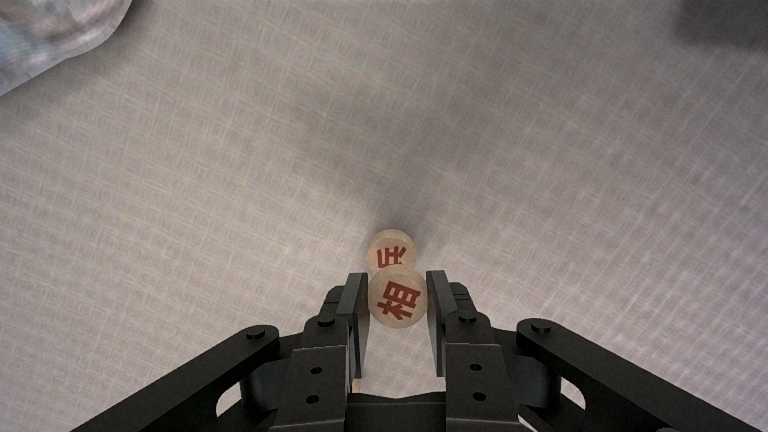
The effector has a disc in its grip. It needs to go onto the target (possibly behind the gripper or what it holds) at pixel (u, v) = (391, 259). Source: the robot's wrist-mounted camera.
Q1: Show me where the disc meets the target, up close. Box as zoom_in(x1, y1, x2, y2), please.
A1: zoom_in(340, 200, 470, 330)
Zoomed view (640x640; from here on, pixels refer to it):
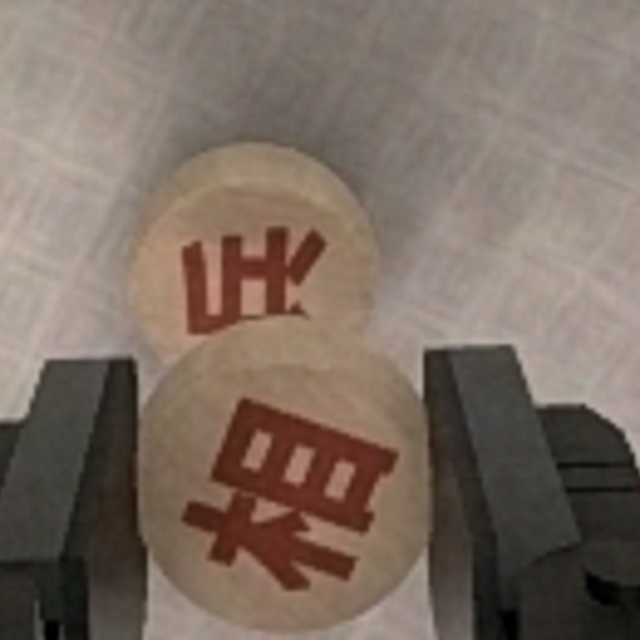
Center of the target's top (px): [252, 293]
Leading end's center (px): [284, 446]
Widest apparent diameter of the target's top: 242 px
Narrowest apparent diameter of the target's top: 218 px
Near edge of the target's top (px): [249, 181]
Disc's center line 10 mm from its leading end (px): [285, 497]
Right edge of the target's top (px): [375, 290]
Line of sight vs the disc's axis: 23°
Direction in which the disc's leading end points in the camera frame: [0.03, -0.22, 0.98]
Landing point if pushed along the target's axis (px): [278, 293]
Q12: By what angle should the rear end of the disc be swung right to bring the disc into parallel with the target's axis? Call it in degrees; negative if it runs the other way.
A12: 1
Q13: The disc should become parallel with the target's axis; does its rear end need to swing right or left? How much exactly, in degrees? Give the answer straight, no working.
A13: 1° right
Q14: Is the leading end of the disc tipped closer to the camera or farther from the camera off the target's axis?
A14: Farther
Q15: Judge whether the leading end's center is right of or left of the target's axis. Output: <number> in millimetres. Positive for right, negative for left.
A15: 2.4
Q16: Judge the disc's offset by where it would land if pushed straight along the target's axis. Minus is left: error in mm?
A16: 2.4 mm
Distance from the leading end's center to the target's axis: 2.4 mm
